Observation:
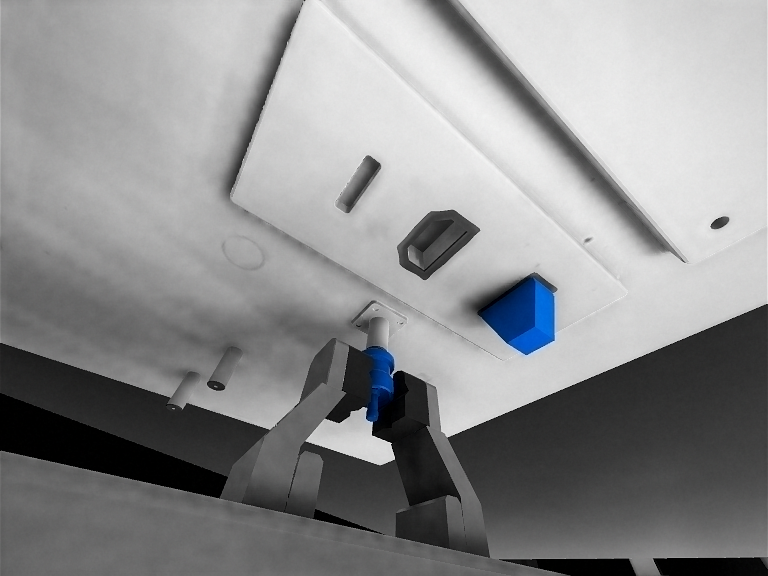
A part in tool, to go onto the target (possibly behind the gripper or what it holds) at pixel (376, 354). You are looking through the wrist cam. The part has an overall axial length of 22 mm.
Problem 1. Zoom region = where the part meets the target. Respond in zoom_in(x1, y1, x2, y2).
zoom_in(340, 340, 450, 450)
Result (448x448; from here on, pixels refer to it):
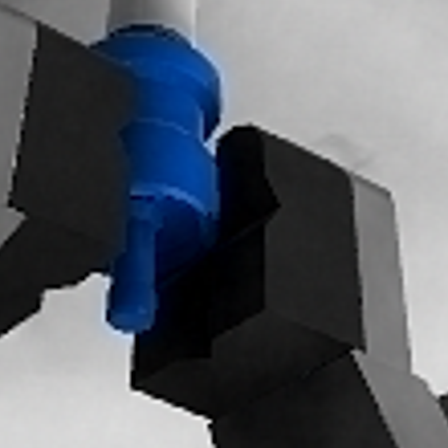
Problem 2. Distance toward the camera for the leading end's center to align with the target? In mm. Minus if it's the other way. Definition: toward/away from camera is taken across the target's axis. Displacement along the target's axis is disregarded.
-0.1
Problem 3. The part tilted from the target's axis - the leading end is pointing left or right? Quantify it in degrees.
left, 2.8 degrees
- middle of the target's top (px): (147, 57)
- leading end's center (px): (140, 84)
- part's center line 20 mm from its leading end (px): (131, 295)
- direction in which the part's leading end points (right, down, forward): [0.01, -0.60, 0.80]
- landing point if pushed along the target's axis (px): (143, 56)
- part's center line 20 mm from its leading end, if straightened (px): (117, 304)
